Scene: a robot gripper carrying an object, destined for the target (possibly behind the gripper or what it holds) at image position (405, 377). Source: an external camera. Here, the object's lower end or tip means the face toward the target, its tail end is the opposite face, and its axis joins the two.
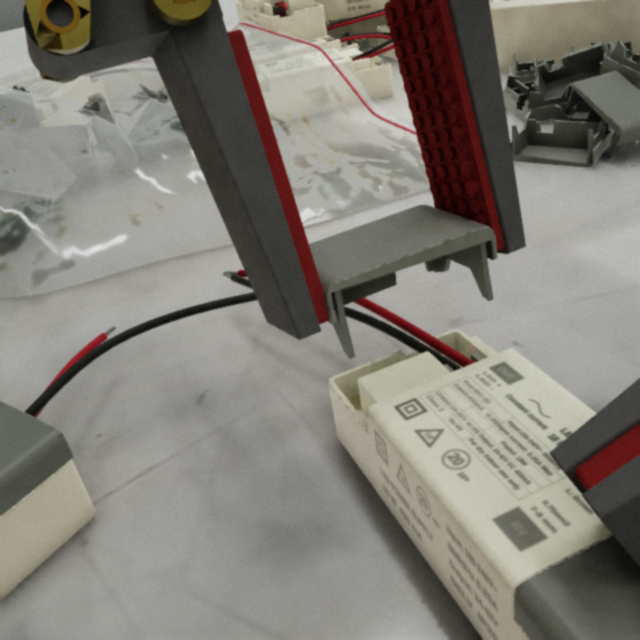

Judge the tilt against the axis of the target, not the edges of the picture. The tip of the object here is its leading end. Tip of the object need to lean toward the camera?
No
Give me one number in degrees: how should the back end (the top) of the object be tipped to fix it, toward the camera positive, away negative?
+6.5°
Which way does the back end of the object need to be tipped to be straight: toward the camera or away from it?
The back end needs to be tipped toward the camera.
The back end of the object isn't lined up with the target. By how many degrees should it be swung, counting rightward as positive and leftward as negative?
+3.5°
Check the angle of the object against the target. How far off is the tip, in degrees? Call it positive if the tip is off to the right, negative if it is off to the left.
+3.5°
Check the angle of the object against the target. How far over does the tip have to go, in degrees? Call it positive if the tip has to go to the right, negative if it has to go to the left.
-3.5°
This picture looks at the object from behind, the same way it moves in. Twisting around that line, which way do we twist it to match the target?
Clockwise.
